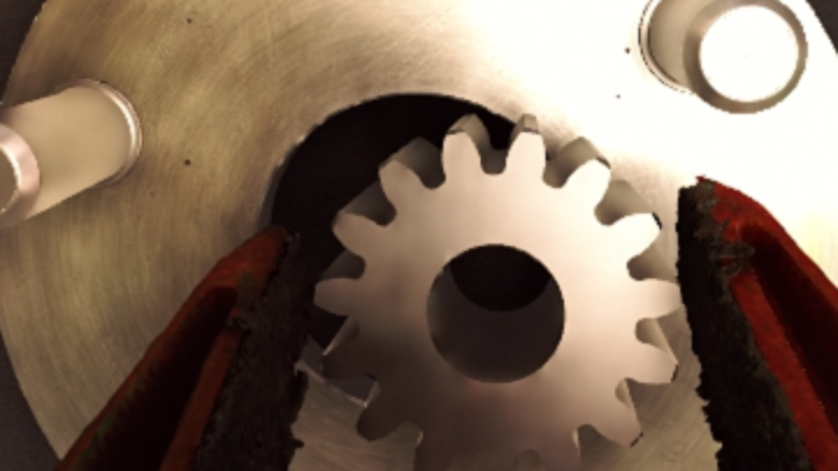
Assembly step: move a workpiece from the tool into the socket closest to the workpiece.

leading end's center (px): (501, 258)
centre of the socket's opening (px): (417, 258)
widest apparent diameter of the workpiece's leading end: 295 px
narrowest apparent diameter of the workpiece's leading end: 288 px
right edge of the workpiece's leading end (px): (647, 291)
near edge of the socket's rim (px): (451, 97)
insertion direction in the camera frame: [0.06, -0.12, 0.99]
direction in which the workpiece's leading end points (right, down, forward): [0.06, 0.00, 1.00]
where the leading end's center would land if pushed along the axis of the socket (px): (502, 244)
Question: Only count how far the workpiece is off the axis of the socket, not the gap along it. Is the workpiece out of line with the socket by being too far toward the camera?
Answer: Yes
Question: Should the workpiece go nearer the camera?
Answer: No
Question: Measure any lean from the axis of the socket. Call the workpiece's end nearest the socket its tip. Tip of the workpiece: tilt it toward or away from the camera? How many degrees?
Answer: Toward, 7°
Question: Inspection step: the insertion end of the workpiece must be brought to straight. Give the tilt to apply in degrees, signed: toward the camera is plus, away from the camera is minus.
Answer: 7°
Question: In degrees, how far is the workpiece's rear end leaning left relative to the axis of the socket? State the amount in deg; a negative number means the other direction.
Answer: 1
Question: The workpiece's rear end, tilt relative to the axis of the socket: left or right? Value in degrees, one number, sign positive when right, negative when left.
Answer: -1
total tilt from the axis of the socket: 7 degrees
